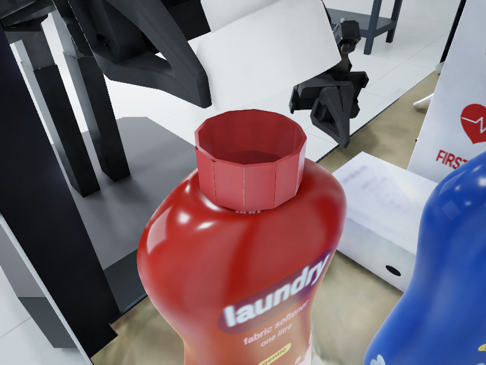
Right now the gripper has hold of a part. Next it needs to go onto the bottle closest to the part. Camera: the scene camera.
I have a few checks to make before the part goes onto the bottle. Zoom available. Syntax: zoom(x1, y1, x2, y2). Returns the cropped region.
zoom(140, 0, 440, 300)
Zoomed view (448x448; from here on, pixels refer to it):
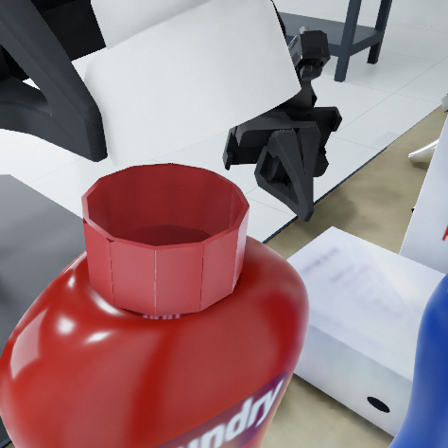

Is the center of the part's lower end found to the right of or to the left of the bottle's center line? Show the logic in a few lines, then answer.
Lower end at (202, 127), bottle at (163, 200)
Gap along the axis ≈ 16.2 mm
Pushed straight on, it lands at (199, 189)
Its miss has a component of 35.7 px right
Scale that way ≈ 4.06 px/mm
Offset = 35.7 / 4.06 = 8.8 mm
Answer: Right

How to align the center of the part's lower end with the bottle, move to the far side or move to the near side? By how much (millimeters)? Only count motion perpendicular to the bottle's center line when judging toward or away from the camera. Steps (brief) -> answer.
Lower end at (202, 127), bottle at (163, 200)
Gap along the axis ≈ 16.2 mm
Pushed straight on, it lands at (199, 189)
Its miss has a component of 11.9 px to the far side
Scale that way ≈ 2.05 px/mm
Offset = 11.9 / 2.05 = 5.8 mm
Answer: Near side, 5.8 mm

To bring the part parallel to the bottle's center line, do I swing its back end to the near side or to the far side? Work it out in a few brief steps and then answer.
If it were straight, the part would be seen about 67° from end-on
It's seen about 85° from end-on
Its back end leans 85 - 67 = 18° to the far side, so its lower end points to the near side
Answer: Near side

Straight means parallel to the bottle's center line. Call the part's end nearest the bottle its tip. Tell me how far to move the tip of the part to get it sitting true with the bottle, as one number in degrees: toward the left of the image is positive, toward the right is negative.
22°
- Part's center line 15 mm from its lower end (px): (179, 62)
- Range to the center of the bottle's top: 12.8 cm
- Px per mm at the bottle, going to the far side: 2.1
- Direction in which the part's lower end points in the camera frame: [0.38, 0.87, 0.31]
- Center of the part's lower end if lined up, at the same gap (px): (163, 137)
